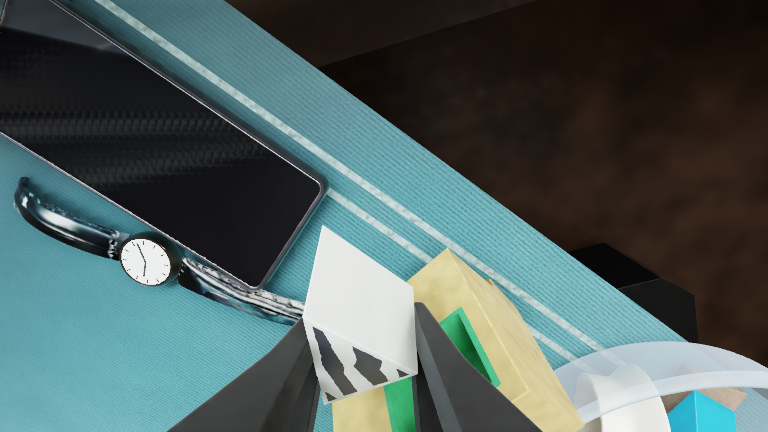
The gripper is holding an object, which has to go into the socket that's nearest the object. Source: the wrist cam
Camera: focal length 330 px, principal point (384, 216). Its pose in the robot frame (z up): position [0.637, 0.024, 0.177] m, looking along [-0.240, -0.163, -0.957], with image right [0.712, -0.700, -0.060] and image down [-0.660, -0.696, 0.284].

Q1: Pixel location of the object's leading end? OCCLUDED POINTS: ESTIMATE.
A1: (369, 345)
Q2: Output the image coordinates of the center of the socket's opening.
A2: (430, 374)
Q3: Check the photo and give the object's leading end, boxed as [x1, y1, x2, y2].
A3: [324, 287, 419, 405]
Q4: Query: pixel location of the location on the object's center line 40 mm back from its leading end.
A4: (269, 295)
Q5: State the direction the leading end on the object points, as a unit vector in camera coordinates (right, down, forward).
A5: [0.68, 0.54, 0.50]
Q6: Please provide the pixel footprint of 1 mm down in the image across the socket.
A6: 2.8
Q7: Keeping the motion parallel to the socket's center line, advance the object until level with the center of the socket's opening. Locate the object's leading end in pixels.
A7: (424, 373)
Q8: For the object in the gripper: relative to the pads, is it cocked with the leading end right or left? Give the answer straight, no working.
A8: Right
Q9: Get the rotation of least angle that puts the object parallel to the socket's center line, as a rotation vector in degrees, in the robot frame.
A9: [0, 0, 0]
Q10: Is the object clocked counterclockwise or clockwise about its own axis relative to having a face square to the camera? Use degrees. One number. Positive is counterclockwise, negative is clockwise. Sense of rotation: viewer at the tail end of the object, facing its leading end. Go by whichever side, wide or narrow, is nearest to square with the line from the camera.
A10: 33.5
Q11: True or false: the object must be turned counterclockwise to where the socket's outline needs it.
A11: True
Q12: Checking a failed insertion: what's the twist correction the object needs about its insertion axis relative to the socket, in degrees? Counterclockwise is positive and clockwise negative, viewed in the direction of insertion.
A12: 16.2°
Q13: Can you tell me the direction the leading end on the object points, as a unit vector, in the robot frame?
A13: [0.00, -0.93, -0.36]
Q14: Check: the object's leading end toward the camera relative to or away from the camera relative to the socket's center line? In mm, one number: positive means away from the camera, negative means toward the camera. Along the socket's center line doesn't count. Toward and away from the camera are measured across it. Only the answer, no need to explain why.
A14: 2.9
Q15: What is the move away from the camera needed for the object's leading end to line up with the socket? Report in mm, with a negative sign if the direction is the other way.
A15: -2.9
